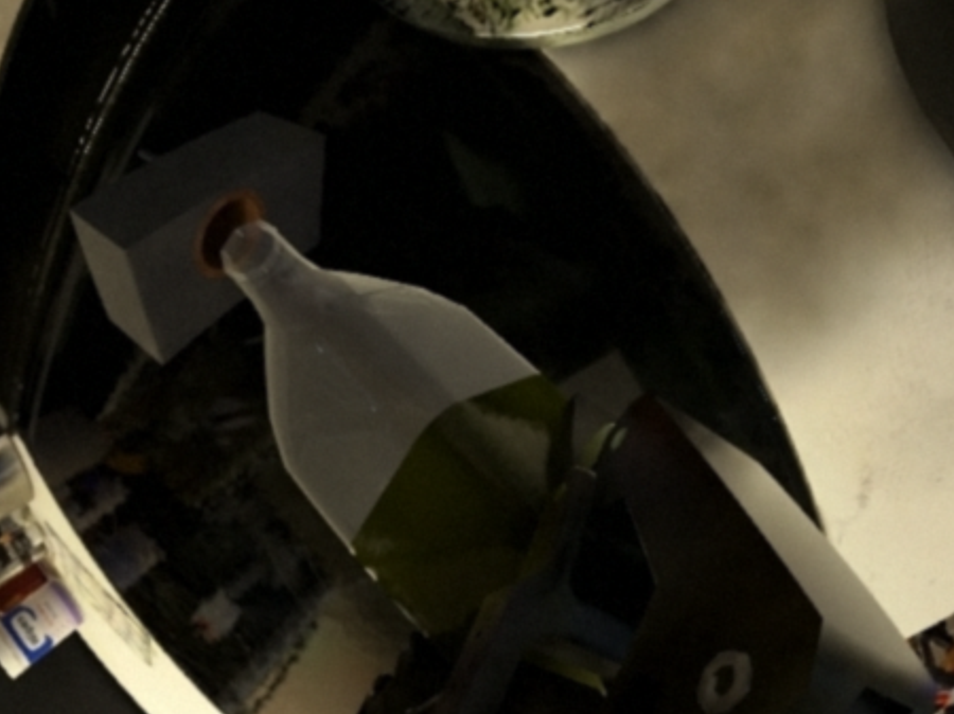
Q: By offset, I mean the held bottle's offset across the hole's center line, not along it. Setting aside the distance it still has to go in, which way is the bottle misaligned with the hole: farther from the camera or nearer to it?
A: Farther
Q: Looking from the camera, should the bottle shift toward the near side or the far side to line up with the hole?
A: Near side
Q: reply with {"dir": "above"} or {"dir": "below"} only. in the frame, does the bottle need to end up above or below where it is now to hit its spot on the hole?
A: {"dir": "above"}
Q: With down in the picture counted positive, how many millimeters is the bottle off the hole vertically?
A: 1 mm
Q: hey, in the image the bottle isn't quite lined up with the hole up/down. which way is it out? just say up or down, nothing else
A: down
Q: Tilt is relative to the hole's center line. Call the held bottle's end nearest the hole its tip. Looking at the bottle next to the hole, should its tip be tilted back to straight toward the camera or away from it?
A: Its tip should be tilted back toward the camera.
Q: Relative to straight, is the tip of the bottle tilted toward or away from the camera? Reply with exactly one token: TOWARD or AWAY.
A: AWAY
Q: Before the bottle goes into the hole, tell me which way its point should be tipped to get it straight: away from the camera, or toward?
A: Toward
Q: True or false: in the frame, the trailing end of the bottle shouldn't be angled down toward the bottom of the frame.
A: True
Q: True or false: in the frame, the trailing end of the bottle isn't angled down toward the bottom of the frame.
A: False
